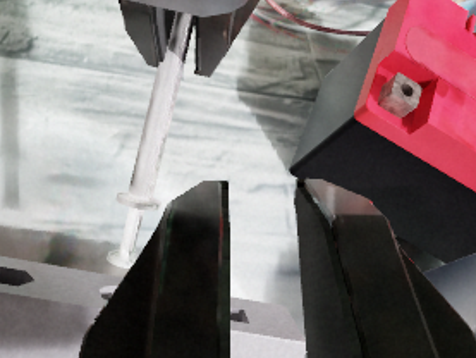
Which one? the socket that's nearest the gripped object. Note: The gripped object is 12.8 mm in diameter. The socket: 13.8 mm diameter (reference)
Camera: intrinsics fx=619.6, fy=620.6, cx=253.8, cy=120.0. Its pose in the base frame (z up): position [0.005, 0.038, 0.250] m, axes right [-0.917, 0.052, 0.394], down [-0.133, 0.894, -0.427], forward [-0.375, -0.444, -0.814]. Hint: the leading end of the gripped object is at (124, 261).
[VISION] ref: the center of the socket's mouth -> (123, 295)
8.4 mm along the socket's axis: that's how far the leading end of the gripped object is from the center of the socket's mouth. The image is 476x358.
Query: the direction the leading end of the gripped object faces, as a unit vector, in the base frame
[0.07, 0.82, -0.56]
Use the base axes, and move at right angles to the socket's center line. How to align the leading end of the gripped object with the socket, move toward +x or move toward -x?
-x
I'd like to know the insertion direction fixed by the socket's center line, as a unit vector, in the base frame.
[0.07, 0.83, -0.55]
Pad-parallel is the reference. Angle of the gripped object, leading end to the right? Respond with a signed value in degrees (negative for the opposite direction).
1
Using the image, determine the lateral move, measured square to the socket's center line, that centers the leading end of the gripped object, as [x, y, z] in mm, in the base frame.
[-1.1, 2.2, 3.1]
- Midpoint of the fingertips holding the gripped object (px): (177, 67)
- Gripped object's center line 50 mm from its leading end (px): (165, 91)
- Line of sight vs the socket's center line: 69°
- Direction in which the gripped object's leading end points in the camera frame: [-0.24, 0.97, 0.07]
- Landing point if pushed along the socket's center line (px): (117, 290)
